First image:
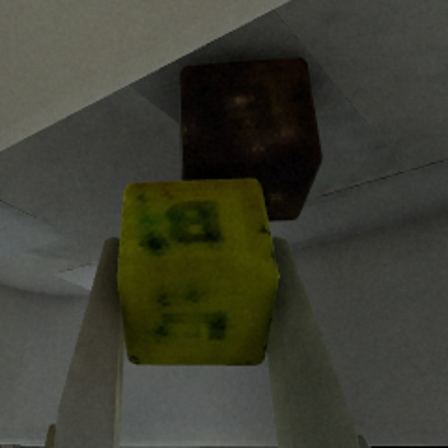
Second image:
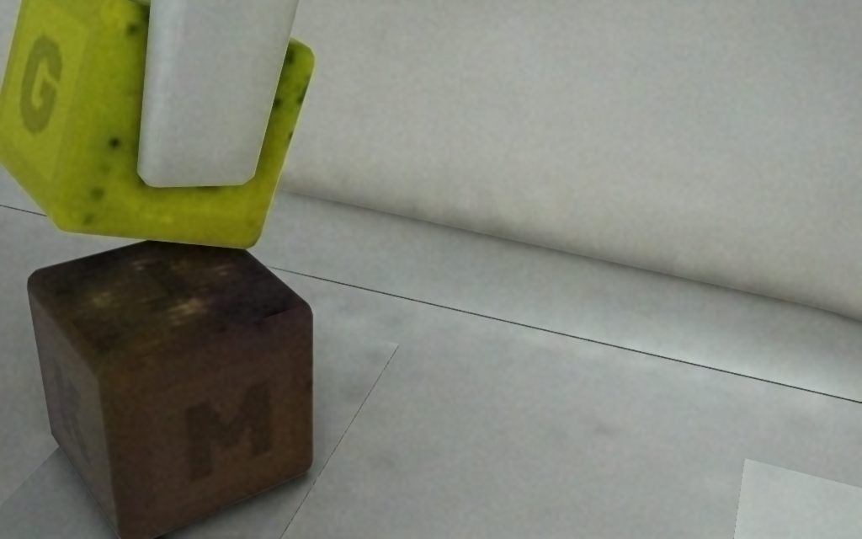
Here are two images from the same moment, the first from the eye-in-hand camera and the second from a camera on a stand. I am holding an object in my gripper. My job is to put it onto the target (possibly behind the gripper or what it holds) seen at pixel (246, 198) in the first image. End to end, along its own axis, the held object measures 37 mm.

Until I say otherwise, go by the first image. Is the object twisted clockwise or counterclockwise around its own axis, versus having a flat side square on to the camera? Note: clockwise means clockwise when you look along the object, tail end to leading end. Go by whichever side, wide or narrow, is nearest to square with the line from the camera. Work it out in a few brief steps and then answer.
Across its leading end, its midline runs from (129, 227) to (254, 224)
Square to the camera, that would run from (129, 229) to (254, 222)
So it's rolled about 3° clockwise
Answer: clockwise
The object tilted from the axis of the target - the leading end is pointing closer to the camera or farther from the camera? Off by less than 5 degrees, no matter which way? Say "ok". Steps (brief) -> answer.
If it were straight, the object would be seen about 64° from end-on
It's seen about 43° from end-on
Its tail end leans 64 - 43 = 21° closer to the camera, so its leading end points farther from the camera
Answer: farther
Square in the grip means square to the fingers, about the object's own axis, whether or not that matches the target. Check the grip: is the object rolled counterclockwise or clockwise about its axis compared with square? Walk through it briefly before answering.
Across its leading end, its midline runs from (129, 227) to (254, 224)
Square in the fingers, that would run from (128, 226) to (254, 225)
So it's rolled about 2° counterclockwise
Answer: counterclockwise
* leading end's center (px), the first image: (190, 225)
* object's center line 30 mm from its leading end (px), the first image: (195, 307)
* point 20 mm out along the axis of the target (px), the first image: (252, 262)
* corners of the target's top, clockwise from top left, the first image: (185, 169), (323, 163), (297, 222), (185, 226)
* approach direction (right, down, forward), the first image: [0.02, -0.91, 0.41]
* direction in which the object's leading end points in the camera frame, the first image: [0.08, -0.71, 0.70]
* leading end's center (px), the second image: (121, 204)
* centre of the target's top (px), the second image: (167, 284)
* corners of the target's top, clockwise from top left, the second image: (24, 267), (215, 218), (313, 302), (104, 370)
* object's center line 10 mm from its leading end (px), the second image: (136, 150)
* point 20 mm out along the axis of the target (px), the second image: (157, 174)
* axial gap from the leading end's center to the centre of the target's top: 8.0 mm
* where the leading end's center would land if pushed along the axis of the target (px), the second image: (125, 244)
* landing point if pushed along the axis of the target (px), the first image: (189, 201)
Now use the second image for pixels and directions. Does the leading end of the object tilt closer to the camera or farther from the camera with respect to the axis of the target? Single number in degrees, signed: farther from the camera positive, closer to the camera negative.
-8
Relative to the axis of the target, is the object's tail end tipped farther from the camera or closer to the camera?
farther
